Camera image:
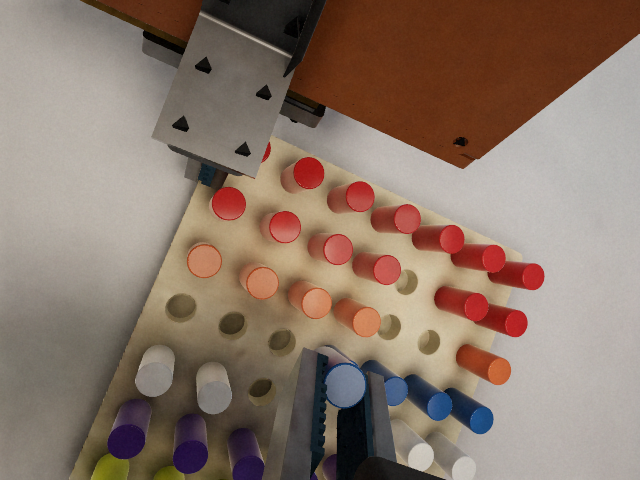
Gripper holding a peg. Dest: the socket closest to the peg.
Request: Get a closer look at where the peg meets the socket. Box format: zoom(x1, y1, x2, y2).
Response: zoom(210, 260, 380, 430)
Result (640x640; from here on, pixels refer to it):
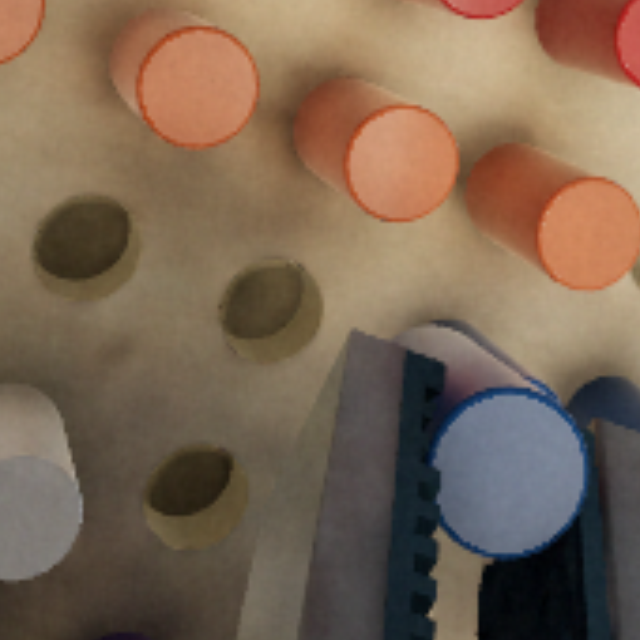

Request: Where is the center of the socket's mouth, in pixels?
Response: (271, 311)

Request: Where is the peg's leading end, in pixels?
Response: (427, 392)

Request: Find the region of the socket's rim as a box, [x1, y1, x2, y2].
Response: [220, 260, 322, 362]

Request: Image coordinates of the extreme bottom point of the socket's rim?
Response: (272, 363)

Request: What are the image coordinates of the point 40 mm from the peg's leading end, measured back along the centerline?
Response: (507, 472)

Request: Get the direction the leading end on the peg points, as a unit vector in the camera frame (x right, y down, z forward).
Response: [-0.16, 0.10, 0.98]

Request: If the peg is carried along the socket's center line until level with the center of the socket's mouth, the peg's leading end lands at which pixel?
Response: (325, 287)

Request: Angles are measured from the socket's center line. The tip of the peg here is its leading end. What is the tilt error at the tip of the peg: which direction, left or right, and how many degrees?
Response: Right, 6.8°

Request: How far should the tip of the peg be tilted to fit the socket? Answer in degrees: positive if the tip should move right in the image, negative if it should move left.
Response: -6.8°

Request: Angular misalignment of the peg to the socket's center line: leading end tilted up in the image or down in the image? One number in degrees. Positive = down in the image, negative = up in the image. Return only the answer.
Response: 7.4

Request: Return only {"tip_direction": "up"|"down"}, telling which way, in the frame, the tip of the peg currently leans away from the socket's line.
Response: {"tip_direction": "down"}

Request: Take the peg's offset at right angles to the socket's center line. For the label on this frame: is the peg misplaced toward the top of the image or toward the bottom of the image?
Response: Top

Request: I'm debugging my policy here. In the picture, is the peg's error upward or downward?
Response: Upward
